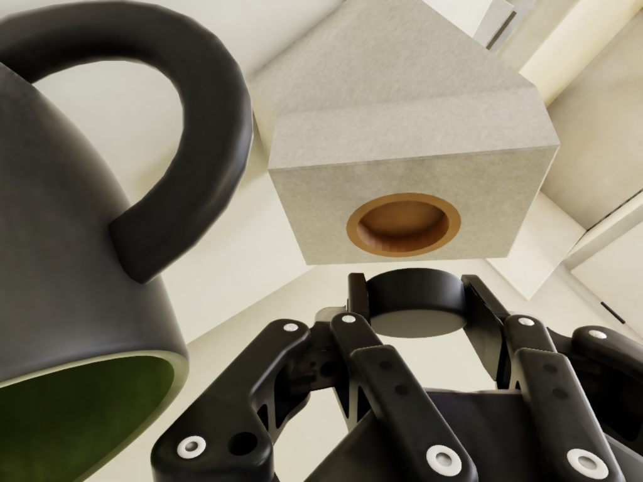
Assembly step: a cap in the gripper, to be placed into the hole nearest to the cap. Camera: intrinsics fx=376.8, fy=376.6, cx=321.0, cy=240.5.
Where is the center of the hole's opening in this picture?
(402, 229)

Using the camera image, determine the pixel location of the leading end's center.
(411, 287)

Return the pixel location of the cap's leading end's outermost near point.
(409, 266)

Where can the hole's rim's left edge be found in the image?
(357, 232)

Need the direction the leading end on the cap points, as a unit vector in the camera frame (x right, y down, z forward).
[0.04, -0.87, 0.49]

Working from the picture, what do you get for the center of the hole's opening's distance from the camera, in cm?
18.7 cm

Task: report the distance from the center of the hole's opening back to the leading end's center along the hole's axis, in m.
0.0314 m

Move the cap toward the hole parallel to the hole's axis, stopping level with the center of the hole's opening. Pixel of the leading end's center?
(405, 228)

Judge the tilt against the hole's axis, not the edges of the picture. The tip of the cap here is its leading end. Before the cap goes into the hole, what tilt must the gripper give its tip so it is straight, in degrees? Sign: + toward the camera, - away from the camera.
-4°

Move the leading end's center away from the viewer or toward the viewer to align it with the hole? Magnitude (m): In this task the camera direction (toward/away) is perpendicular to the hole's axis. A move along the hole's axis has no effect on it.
away, 0.0003 m
